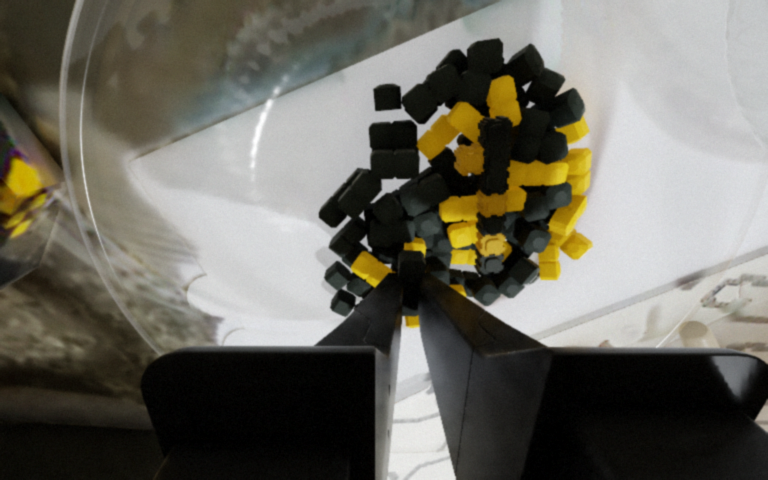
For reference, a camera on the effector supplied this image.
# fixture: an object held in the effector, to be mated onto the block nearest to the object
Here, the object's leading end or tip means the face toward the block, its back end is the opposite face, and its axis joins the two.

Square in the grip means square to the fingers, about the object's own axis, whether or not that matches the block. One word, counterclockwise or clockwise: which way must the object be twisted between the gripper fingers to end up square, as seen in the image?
counterclockwise
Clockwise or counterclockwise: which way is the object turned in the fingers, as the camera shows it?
clockwise
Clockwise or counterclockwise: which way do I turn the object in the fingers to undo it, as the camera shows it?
counterclockwise
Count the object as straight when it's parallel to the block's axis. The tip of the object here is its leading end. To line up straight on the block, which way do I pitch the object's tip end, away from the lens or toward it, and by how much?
Away from the lens, 3.6°
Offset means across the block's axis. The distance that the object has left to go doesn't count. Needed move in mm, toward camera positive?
2.1 mm
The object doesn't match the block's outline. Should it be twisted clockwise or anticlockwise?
clockwise
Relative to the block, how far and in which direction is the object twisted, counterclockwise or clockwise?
It's twisted 2.6° counterclockwise.
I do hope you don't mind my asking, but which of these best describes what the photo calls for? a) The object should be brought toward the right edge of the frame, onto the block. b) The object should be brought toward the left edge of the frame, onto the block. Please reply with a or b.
a
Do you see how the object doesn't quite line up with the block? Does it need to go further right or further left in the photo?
It needs to go further right.
